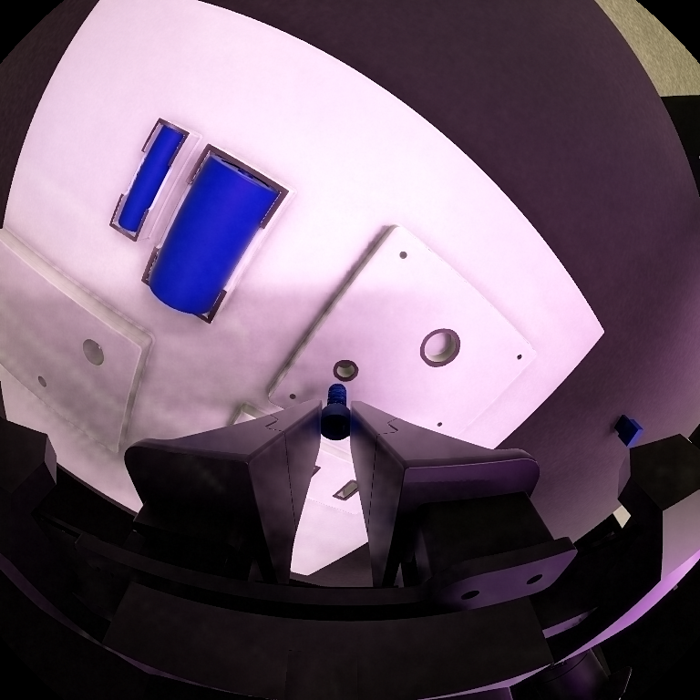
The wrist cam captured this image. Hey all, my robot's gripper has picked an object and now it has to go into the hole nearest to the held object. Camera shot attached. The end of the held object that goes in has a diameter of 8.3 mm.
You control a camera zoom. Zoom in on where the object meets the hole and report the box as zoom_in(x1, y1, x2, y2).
zoom_in(280, 330, 390, 440)
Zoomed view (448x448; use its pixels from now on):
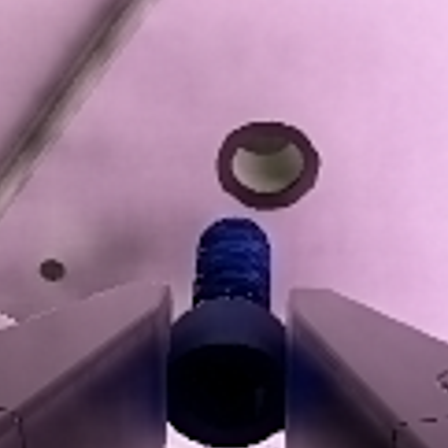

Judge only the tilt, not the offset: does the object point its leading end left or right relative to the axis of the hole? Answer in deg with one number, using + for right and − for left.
3

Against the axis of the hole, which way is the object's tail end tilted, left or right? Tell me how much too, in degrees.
left, 3°

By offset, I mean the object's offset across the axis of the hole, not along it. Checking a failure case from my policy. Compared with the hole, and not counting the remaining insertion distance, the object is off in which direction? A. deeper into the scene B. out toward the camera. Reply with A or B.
A

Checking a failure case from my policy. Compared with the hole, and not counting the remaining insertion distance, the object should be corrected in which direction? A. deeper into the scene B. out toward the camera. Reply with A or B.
B

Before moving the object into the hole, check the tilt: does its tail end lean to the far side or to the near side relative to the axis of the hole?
near side

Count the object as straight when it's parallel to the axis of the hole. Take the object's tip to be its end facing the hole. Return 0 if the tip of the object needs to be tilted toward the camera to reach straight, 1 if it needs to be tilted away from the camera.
0

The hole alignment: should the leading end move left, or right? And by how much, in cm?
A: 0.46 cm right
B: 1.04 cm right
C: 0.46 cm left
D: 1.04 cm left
A

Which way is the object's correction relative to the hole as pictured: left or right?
Right

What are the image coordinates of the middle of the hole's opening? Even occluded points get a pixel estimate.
(267, 166)

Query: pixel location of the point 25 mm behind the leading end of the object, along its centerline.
(227, 379)

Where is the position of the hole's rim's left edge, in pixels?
(232, 168)

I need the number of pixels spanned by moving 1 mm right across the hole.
8.1

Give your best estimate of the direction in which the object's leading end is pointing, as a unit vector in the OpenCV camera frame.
[-0.01, -0.38, 0.92]

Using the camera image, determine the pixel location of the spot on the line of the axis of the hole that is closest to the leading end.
(274, 238)

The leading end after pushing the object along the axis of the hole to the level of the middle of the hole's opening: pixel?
(231, 176)
